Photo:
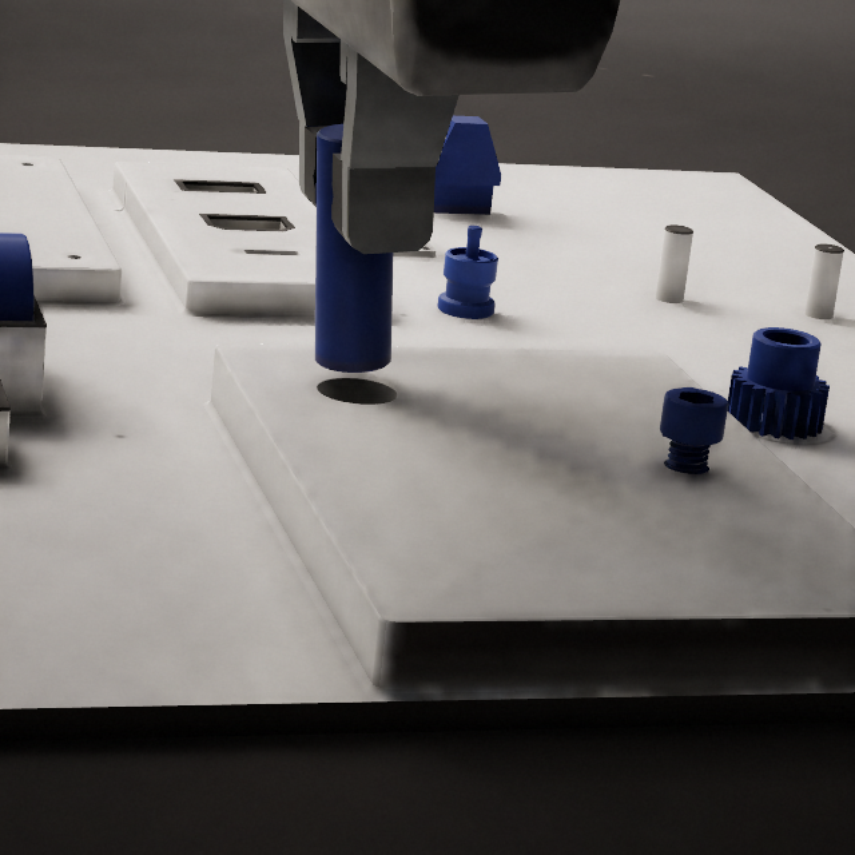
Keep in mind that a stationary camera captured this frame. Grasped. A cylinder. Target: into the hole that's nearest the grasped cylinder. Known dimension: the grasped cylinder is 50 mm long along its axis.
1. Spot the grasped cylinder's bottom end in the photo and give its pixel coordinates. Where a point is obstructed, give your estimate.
(352, 361)
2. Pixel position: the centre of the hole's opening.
(357, 390)
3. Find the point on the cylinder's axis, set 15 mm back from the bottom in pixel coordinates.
(353, 293)
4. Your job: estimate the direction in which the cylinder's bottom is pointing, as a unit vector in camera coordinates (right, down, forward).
[-0.02, 0.94, 0.34]
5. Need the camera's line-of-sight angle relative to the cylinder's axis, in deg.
72
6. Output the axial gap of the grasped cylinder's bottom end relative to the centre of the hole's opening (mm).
4.5
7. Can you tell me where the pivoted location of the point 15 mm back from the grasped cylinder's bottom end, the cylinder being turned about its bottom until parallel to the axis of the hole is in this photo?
(359, 293)
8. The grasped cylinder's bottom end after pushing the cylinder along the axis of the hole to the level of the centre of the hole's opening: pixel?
(350, 381)
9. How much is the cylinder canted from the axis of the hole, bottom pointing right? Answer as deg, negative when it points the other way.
5
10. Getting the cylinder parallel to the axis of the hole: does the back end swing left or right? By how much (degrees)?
5 degrees right
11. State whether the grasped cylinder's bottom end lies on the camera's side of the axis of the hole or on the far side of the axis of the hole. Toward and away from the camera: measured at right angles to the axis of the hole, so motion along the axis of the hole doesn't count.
Far side
